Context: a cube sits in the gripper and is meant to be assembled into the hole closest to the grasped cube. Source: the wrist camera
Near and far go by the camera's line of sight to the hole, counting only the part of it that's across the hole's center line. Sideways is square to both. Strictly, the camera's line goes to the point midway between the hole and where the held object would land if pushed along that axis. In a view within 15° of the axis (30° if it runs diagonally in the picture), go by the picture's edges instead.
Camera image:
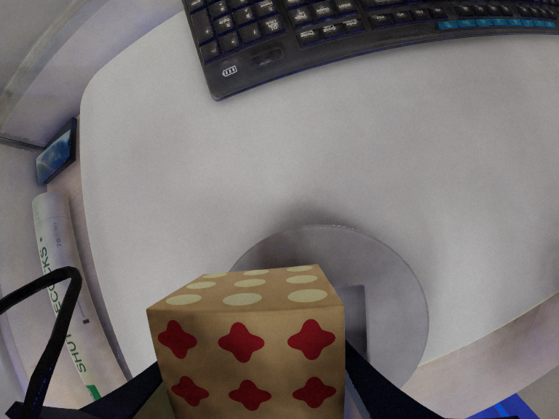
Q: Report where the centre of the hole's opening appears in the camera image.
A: (317, 337)
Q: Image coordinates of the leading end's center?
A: (265, 323)
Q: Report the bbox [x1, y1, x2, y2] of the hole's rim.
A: [261, 282, 370, 379]
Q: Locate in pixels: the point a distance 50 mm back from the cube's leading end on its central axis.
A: (252, 382)
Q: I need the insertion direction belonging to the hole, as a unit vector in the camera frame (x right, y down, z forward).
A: [0.24, 0.06, 0.97]
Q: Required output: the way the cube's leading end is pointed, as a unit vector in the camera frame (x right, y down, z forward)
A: [0.03, 0.03, 1.00]
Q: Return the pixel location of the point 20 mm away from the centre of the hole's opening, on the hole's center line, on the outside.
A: (313, 353)
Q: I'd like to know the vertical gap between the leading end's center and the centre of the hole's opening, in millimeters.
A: 23.4 mm
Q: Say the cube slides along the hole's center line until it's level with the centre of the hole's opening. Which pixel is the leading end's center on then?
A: (277, 309)
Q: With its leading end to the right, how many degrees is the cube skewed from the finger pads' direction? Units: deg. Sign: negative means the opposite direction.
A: 0
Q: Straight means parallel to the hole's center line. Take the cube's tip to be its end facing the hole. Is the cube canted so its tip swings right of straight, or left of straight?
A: Left
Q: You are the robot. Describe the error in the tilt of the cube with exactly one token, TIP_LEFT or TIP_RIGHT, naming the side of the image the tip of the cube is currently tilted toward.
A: TIP_LEFT
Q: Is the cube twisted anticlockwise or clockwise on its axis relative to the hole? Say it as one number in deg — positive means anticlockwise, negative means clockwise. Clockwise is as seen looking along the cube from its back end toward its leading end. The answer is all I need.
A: -1
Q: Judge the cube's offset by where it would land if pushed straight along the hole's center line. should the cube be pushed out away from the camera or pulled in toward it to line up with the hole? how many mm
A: pushed out away from the camera, 5.3 mm
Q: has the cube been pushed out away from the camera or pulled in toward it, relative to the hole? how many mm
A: pulled in toward the camera, 5.3 mm
